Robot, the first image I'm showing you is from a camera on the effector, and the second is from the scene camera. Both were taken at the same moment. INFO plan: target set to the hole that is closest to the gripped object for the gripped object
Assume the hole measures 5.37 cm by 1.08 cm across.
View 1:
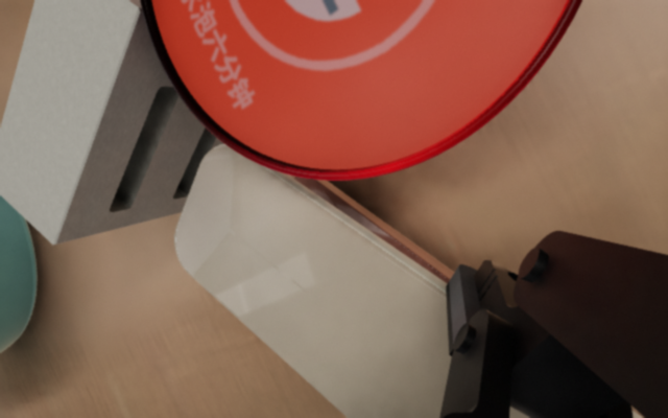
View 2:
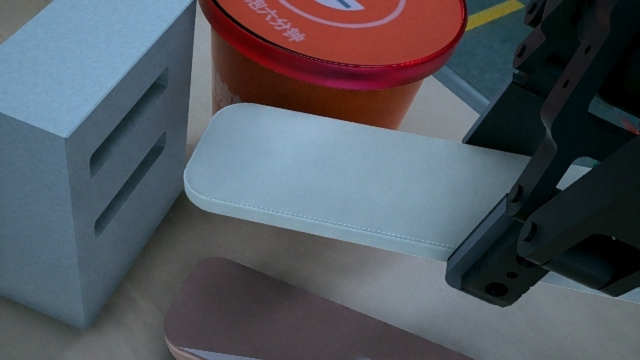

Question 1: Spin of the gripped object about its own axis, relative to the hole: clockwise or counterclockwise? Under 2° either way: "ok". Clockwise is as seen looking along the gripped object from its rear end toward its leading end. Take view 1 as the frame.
ok
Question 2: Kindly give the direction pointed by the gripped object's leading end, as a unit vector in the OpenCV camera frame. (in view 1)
[-0.77, -0.52, 0.37]
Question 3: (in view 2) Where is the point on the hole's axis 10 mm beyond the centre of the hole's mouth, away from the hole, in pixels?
(158, 129)
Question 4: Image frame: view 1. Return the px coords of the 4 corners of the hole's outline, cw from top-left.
(159, 85), (182, 88), (130, 208), (107, 213)
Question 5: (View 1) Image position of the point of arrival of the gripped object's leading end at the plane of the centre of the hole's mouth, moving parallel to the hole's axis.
(144, 153)
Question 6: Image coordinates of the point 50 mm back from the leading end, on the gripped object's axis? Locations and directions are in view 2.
(341, 175)
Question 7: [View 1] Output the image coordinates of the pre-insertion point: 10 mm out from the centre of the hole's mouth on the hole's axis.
(163, 168)
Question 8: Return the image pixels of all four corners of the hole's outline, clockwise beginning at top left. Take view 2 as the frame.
(168, 64), (167, 86), (90, 180), (89, 158)
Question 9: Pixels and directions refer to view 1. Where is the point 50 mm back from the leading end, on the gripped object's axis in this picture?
(297, 277)
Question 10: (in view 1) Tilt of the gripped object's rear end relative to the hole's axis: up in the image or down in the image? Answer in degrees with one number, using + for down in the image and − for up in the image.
-1
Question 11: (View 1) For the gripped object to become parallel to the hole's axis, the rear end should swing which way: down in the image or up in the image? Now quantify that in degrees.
Down, 1°
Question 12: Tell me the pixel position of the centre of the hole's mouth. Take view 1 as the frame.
(143, 152)
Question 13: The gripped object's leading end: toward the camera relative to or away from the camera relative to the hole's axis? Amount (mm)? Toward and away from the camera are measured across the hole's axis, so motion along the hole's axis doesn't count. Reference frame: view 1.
Away, 0.5 mm
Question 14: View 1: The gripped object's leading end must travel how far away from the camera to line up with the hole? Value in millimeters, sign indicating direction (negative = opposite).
-0.5
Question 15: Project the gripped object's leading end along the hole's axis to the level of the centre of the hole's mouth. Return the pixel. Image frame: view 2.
(131, 120)
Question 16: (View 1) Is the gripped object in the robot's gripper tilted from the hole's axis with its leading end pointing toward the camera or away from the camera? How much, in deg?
Away, 10°
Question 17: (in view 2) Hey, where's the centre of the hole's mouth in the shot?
(132, 119)
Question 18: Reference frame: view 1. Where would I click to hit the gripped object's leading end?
(193, 194)
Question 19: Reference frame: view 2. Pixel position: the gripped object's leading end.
(198, 146)
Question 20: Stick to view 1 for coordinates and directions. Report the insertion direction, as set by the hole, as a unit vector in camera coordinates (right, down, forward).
[-0.78, -0.59, 0.21]
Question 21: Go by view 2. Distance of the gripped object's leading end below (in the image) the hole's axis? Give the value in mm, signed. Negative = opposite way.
+0.5
